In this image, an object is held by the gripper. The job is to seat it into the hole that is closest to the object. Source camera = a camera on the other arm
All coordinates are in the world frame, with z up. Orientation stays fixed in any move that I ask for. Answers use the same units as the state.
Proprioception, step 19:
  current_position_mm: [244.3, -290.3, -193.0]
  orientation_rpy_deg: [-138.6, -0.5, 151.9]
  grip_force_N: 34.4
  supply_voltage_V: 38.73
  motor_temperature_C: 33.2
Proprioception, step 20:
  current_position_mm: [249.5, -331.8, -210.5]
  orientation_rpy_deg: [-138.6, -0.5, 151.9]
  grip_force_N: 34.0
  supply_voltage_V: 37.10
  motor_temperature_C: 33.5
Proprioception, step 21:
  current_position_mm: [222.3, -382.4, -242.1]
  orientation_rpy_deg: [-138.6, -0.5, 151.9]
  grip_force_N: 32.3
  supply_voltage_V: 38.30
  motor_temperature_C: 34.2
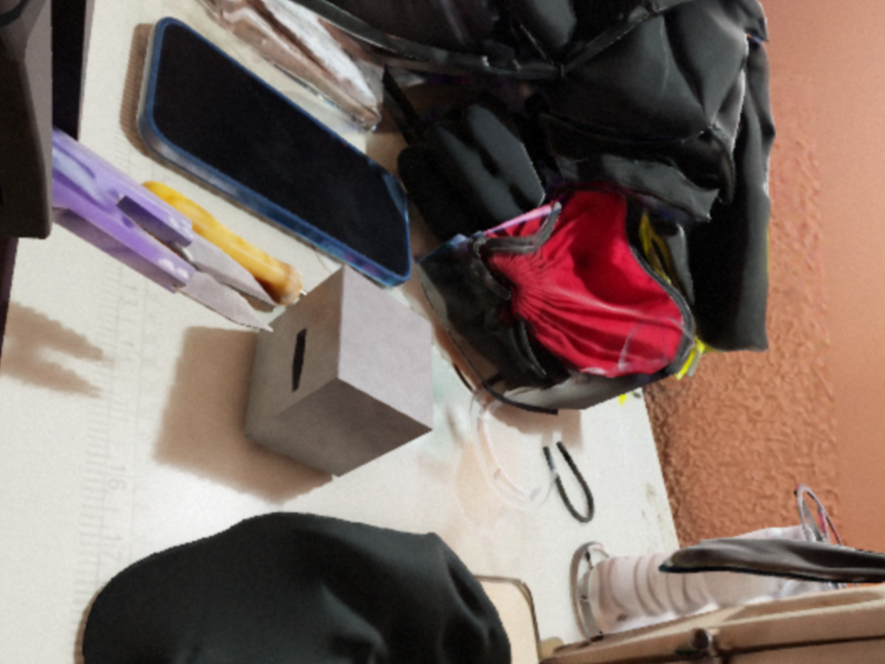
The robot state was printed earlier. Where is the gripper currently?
[222.3, -382.4, -242.1]

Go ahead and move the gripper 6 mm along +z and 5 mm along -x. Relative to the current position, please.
[-5.0, 0.0, 6.0]
